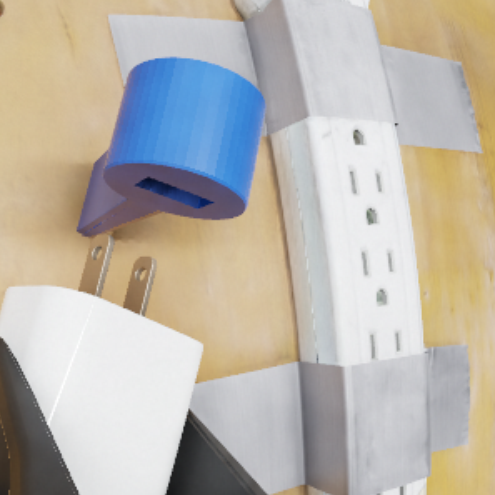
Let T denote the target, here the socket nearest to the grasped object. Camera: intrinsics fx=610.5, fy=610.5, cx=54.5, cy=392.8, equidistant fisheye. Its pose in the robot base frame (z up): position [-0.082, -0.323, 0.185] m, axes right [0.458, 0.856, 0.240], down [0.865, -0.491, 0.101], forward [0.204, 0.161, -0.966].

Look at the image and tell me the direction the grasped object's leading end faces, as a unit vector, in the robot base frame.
[-0.71, 0.70, -0.06]

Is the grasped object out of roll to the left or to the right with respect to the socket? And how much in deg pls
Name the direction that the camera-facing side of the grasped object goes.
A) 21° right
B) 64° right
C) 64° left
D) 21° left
A

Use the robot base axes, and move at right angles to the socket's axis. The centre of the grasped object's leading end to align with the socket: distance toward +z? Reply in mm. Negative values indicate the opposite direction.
2.9

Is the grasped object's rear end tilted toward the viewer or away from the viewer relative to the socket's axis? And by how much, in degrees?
4° toward

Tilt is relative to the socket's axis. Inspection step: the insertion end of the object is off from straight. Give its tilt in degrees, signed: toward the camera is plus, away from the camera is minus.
-4°

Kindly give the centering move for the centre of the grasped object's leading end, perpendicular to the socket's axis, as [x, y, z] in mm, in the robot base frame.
[4.5, 4.9, 2.9]

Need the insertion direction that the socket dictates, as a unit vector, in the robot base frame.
[-0.73, 0.68, 0.00]
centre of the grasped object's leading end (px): (126, 246)
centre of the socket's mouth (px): (174, 193)
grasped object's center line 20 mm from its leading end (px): (103, 336)
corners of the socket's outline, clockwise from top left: (133, 185), (148, 176), (214, 202), (197, 208)
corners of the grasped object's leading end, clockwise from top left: (92, 235), (111, 232), (159, 257), (140, 258)
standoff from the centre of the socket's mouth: 14.1 mm
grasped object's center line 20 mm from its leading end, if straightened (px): (103, 336)
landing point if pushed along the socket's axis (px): (141, 186)
